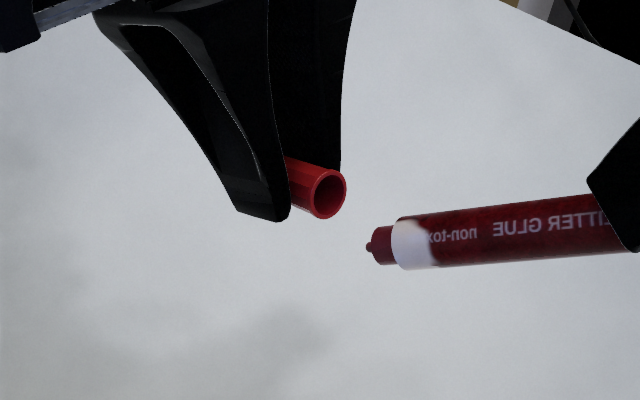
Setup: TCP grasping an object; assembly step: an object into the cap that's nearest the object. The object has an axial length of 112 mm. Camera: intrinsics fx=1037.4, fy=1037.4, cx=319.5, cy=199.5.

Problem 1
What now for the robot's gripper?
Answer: Tilt the object's tail end 22° down in the image, pivoting on its leading end. Move the object 10 mm up in the image and 1 mm away from the camera. Then push it straight in.
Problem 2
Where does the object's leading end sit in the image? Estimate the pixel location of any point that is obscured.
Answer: [366, 247]
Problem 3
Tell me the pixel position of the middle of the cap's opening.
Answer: [328, 195]
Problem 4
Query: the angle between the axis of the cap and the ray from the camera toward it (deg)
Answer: 47°
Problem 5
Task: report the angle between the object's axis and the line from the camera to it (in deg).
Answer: 54°
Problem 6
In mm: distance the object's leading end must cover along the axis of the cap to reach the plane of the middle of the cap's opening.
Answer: 20 mm
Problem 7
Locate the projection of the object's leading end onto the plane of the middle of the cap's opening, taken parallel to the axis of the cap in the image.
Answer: [315, 226]
